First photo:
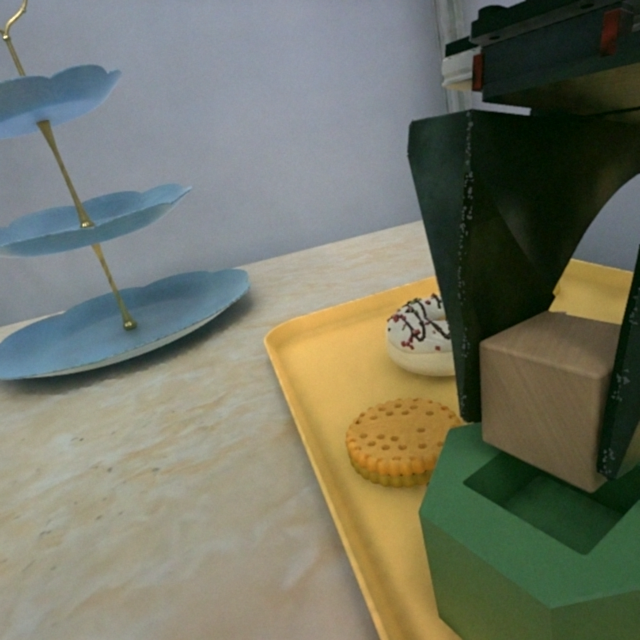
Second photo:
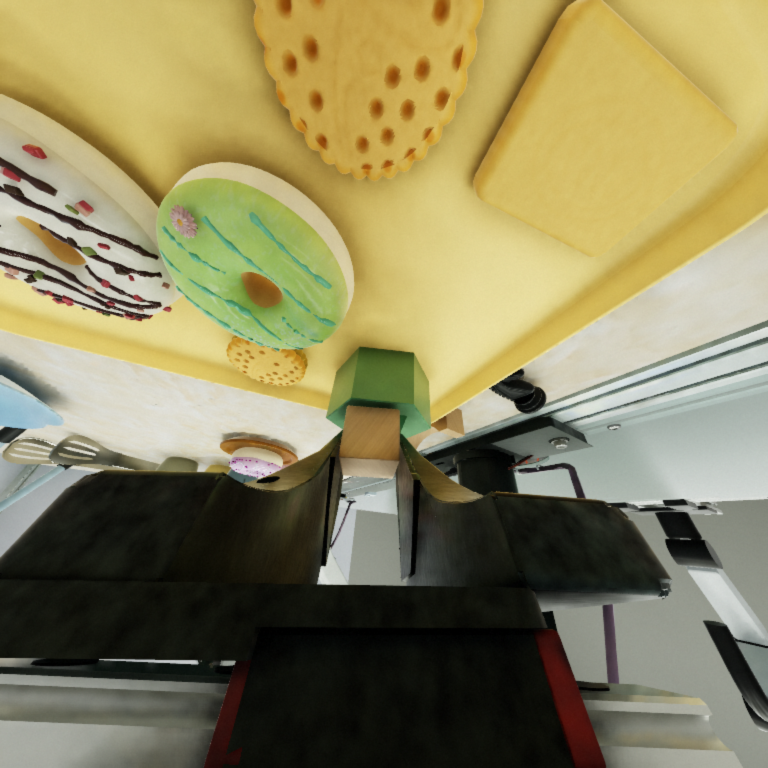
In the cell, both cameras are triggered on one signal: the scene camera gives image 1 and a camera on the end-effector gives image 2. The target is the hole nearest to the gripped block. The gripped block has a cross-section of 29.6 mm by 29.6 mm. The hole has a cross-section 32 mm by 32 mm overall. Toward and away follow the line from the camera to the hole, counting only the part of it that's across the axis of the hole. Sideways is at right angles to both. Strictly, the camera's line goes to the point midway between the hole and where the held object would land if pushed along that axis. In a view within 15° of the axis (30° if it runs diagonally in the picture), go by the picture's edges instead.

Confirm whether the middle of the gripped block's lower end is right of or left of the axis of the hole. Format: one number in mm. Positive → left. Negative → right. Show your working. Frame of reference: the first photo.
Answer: Leading end at (564, 441), hole at (556, 479)
Gap along the axis ≈ 2.7 mm
Pushed straight in, it lands at (565, 449)
Its miss has a component of 11.0 px right
Scale that way ≈ 4.43 px/mm
Offset = 11.0 / 4.43 = 2.5 mm
=> -2.5

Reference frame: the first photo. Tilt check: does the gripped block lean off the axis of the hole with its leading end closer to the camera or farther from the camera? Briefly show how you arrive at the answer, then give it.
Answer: Leading end at (564, 441)
20 mm back along its center line: (566, 372)
If it were straight, that would be at (561, 374)
The difference has a component of 2.4 px farther from the camera
At about 2.01 px/mm, that's 2.4 / 2.01 = 1.2 mm
Its rear end leans asin(1.2 / 20) = 3° that way, so its leading end points closer to the camera
=> Closer

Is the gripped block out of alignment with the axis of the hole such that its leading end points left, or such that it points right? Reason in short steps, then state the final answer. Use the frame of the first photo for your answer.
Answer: Leading end at (564, 441)
20 mm back along its center line: (566, 372)
If it were straight, that would be at (561, 374)
The difference has a component of 5.9 px right
At about 4.55 px/mm, that's 5.9 / 4.55 = 1.3 mm
Its rear end leans asin(1.3 / 20) = 4° that way, so its leading end points left
=> Left

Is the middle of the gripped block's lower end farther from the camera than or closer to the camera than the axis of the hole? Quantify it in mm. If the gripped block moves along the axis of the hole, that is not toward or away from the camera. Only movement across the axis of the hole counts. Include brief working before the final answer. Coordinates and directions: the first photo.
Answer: The first photo: leading end at (564, 441), hole at (556, 479)
The second photo: leading end at (372, 419), hole at (378, 423)
Let g be the gap along the axis, d the offset away from the first photo's camera, and s the offset to the right in the first photo
s ≈ 2.5 mm
In the first photo it looks 9.7 mm out along the axis: 0.76 g + 0.65 d - 0.01 s = 9.7
In the second photo it looks -2.0 mm out along the axis: 0.92 g - 0.34 d - 0.21 s = -2.0
Solving: g = 2.7 mm, d = 11.8 mm
=> Farther, 11.8 mm

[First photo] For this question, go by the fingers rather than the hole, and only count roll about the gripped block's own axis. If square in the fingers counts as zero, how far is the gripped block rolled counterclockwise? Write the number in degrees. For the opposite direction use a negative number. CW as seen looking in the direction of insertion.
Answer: -1
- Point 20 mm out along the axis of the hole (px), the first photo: (551, 410)
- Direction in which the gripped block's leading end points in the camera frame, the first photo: [0.14, 0.94, 0.32]
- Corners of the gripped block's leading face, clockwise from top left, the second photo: (346, 404), (399, 408), (393, 432), (348, 429)
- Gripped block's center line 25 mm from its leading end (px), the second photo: (369, 460)
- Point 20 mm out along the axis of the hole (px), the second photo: (376, 454)
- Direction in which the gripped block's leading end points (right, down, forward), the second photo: [0.04, -0.78, 0.62]
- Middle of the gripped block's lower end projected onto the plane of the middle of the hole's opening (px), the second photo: (372, 415)
